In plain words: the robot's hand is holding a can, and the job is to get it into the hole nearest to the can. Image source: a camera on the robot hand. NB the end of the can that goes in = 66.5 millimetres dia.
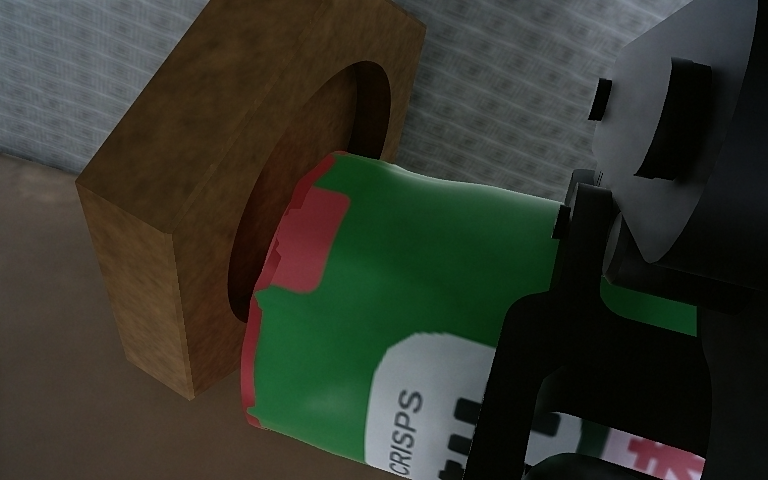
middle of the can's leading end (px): (307, 286)
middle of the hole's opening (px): (320, 198)
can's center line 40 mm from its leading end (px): (471, 334)
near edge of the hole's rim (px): (269, 155)
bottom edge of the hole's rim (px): (250, 323)
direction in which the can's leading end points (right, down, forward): [-0.95, -0.25, 0.21]
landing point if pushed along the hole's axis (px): (280, 271)
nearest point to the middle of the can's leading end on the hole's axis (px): (347, 212)
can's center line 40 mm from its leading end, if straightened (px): (456, 371)

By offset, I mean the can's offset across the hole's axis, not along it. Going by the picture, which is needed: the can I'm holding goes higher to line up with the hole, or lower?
higher

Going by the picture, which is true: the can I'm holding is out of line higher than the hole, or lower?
lower

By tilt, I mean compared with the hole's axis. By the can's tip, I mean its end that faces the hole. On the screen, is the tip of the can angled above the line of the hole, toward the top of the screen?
No
